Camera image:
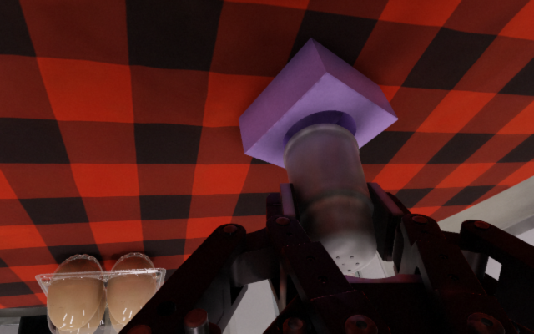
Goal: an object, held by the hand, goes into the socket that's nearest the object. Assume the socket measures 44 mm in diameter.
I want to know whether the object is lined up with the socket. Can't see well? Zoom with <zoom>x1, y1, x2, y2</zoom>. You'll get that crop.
<zoom>250, 80, 490, 320</zoom>
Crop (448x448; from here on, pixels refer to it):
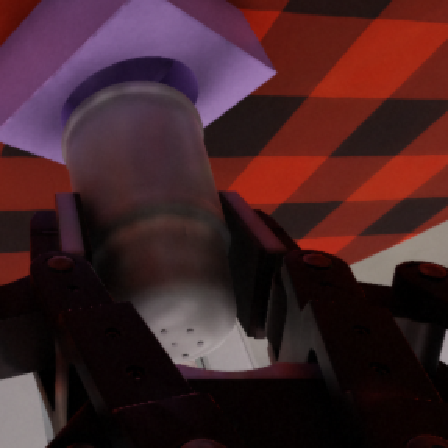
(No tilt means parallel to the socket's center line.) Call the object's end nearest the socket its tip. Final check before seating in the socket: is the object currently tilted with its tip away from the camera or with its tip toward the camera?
It is tilted with its tip 16° away from the camera.
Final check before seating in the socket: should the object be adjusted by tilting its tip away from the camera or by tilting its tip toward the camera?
It should be adjusted by tilting its tip 16° toward the camera.
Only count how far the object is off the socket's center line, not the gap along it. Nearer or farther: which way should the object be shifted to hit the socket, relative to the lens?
Nearer
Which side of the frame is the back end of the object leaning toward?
Left
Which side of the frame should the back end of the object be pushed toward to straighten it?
Right
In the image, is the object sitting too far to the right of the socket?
No
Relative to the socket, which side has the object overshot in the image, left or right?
Left
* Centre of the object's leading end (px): [130, 138]
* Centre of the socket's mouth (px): [129, 108]
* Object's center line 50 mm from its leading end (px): [158, 263]
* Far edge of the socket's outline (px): [142, 146]
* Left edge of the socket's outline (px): [62, 132]
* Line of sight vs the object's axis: 39 deg
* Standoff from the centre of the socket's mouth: 8 mm
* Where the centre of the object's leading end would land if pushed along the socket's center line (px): [124, 118]
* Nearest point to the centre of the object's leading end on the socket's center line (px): [136, 128]
